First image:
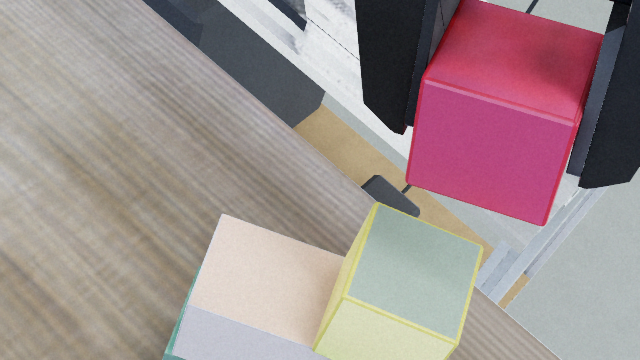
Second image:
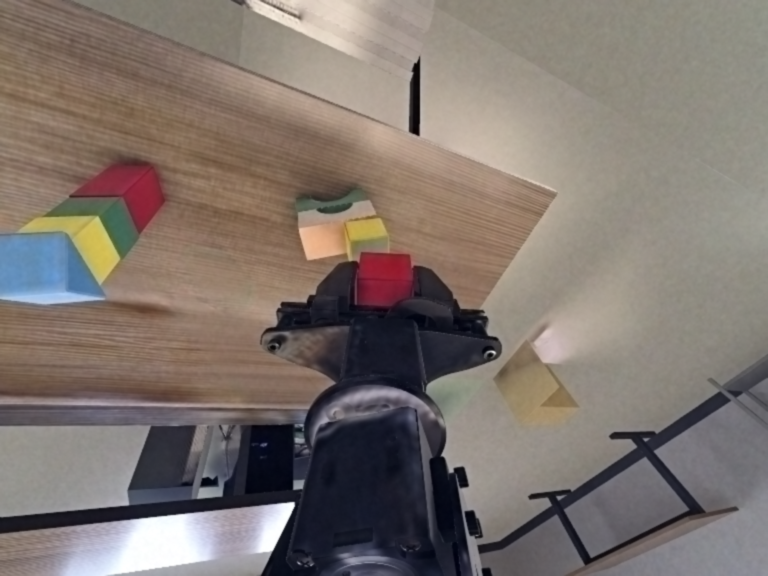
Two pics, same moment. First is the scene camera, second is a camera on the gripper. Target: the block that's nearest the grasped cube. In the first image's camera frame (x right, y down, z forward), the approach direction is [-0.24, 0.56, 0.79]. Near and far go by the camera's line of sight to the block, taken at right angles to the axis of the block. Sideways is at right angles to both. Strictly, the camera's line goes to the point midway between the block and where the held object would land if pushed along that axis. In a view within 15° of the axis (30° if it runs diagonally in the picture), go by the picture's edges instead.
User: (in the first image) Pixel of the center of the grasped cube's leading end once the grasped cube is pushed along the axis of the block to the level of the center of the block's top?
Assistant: (436, 244)
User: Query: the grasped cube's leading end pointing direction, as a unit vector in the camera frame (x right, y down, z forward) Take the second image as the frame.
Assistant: [0.01, -0.57, 0.82]
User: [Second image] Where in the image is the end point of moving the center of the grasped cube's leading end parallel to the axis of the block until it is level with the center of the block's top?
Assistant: (373, 244)
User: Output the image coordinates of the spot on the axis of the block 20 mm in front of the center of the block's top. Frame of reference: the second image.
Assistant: (375, 271)
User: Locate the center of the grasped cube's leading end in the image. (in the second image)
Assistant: (384, 272)
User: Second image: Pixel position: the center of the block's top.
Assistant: (370, 255)
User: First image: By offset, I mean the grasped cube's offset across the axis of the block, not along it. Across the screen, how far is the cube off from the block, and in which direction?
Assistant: 1 mm to the right
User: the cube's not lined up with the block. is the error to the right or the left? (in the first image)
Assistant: to the right
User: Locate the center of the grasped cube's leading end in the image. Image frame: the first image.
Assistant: (490, 161)
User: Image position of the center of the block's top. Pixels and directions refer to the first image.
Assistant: (416, 269)
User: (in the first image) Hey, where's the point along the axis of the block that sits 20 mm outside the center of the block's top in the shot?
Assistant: (444, 225)
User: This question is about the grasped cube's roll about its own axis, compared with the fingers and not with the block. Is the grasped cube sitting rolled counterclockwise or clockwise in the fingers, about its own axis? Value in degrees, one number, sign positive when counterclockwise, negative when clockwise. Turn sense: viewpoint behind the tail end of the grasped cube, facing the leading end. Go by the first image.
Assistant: -0.4
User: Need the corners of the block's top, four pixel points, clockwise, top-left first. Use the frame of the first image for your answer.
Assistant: (375, 198), (486, 244), (459, 346), (340, 296)
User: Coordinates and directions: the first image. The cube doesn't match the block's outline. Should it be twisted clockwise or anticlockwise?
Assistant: anticlockwise
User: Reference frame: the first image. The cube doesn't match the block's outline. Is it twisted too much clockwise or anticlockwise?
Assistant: clockwise
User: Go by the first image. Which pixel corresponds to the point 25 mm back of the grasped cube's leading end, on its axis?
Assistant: (512, 74)
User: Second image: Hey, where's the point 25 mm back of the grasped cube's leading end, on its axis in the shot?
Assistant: (384, 295)
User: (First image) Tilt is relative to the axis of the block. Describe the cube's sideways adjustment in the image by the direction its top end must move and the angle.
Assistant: Right, 13.4°
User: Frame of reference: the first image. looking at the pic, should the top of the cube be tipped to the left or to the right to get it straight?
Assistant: right
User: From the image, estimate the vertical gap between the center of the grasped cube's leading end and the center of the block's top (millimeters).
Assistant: 35 mm
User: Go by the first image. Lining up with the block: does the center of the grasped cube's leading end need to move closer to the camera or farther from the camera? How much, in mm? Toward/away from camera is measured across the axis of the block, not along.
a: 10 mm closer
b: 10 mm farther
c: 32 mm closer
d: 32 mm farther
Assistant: a
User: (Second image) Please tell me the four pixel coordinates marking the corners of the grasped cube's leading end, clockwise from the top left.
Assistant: (360, 251), (410, 253), (406, 291), (360, 289)
